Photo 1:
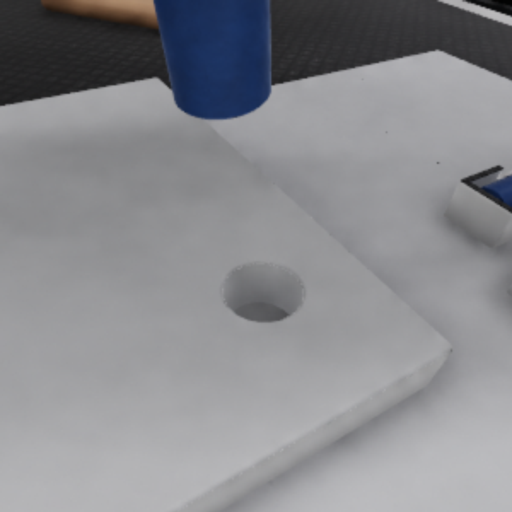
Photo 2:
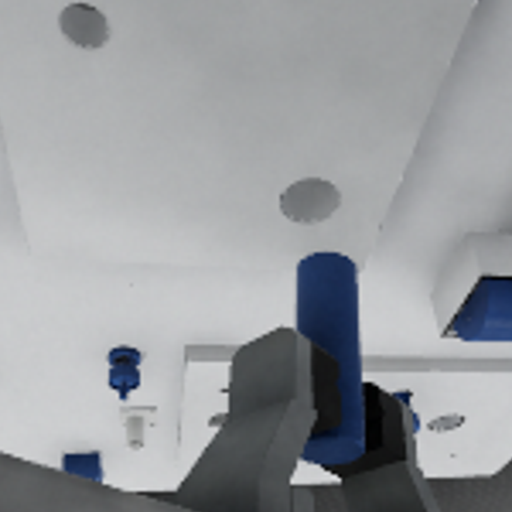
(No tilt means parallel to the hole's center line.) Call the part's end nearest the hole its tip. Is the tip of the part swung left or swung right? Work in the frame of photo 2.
It's swung right.

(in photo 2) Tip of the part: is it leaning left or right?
Right.

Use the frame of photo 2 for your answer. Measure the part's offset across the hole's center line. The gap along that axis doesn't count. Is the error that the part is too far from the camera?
No

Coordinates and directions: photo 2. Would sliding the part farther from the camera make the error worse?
No
